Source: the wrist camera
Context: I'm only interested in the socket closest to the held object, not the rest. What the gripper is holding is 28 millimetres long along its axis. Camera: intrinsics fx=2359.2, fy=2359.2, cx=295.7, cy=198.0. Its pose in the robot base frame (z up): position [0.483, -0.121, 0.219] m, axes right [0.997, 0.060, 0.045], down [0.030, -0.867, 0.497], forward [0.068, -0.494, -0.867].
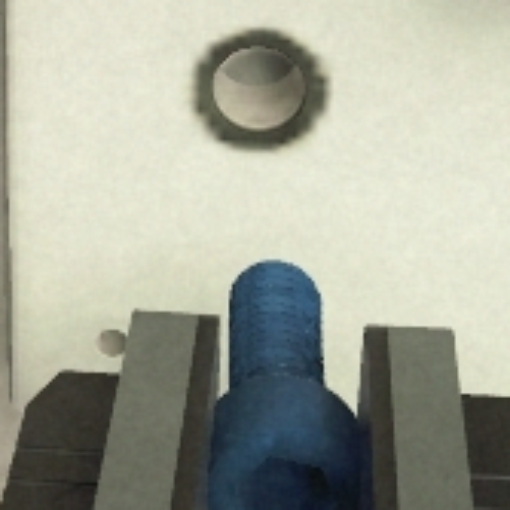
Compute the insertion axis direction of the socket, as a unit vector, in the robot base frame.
[0.00, 0.00, -1.00]
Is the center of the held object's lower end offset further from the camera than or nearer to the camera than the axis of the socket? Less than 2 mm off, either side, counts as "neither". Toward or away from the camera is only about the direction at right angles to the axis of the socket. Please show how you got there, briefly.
Leading end at x=275, y=299, socket at x=258, y=91
Gap along the axis ≈ 33.1 mm
Pushed straight in, it lands at x=262, y=117
Its miss has a component of 26.6 px further from the camera
Scale that way ≈ 9.14 px/mm
Offset = 26.6 / 9.14 = 2.9 mm
=> Further
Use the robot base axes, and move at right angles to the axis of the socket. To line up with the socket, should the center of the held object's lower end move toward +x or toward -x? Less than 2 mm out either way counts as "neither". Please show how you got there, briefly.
Move to the right ≈ -0.2 mm, along [0.99, 0.11, 0.00]
Move further from the camera ≈ -2.9 mm, along [0.11, -0.99, 0.00]
x: -0.2 × 0.99 + -2.9 × 0.11 = -0.5 mm
=> neither
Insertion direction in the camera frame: [-0.04, -0.50, 0.87]
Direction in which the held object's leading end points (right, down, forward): [-0.04, -0.50, 0.86]
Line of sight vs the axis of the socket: 27°
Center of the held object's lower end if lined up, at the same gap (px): x=270, y=270
